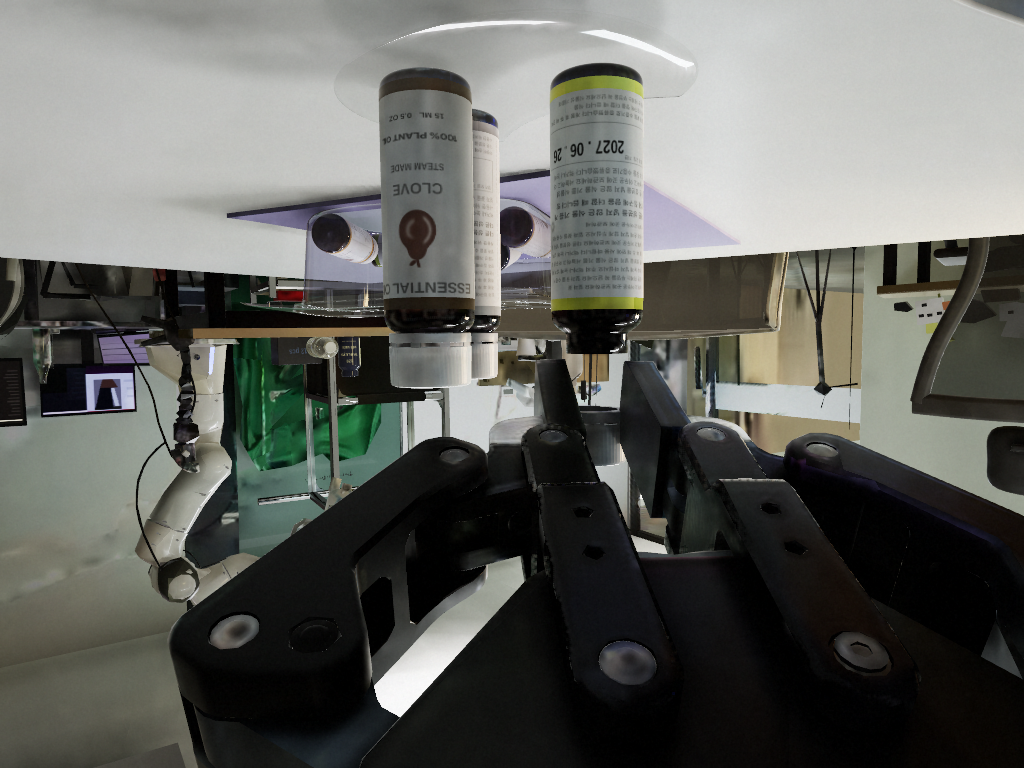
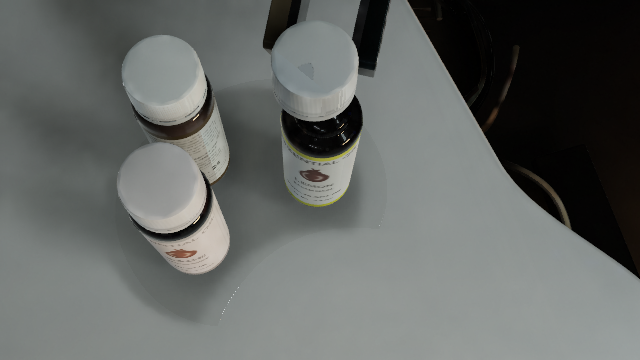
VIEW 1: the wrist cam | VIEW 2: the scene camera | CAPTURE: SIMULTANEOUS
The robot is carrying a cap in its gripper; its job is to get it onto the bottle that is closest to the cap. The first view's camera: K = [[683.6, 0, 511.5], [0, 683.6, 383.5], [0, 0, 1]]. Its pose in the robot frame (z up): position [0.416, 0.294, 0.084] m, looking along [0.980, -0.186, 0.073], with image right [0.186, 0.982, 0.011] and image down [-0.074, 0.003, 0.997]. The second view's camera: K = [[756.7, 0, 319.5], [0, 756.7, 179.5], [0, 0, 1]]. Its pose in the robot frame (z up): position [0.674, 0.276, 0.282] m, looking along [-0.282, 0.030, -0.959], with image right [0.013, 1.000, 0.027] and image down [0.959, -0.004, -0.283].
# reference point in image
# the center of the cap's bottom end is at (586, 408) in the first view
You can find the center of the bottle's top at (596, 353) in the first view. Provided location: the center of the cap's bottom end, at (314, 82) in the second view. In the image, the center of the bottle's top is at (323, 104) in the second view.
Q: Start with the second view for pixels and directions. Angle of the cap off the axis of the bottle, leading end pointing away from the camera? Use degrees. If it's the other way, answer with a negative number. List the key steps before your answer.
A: If it were straight, the cap would be seen about 24° from end-on
It's seen about 25° from end-on
Its tail end leans 25 - 24 = 1° away from the camera, so its leading end points towards the camera
Answer: -1
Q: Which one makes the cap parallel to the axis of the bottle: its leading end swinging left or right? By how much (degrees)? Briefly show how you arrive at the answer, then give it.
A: Leading end at (314, 82)
10 mm back along its center line: (314, 65)
If it were straight, that would be at (314, 66)
The difference has a component of 0.6 px left
At about 4.13 px/mm, that's 0.6 / 4.13 = 0.1 mm
Its tail end leans asin(0.1 / 10) = 1° that way, so its leading end points right
Answer: 1° left
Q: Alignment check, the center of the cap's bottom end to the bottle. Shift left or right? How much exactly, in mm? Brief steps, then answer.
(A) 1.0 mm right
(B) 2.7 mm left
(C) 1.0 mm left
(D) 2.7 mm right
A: Leading end at (314, 82), bottle at (323, 104)
Gap along the axis ≈ 14.6 mm
Pushed straight on, it lands at (313, 104)
Its miss has a component of 9.9 px left
Scale that way ≈ 3.66 px/mm
Offset = 9.9 / 3.66 = 2.7 mm
Answer: D
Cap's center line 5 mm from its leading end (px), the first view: (586, 427)
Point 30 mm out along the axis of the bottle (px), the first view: (597, 466)
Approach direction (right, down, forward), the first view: [-0.01, -1.00, -0.07]
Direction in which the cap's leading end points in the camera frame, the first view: [0.01, -1.00, -0.05]
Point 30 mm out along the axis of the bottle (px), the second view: (327, 56)
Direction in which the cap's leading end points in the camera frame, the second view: [-0.02, 0.31, 0.95]
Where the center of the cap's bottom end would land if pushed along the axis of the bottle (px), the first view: (586, 353)
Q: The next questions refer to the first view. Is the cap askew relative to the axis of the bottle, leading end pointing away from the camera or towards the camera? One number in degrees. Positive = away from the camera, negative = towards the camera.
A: 2
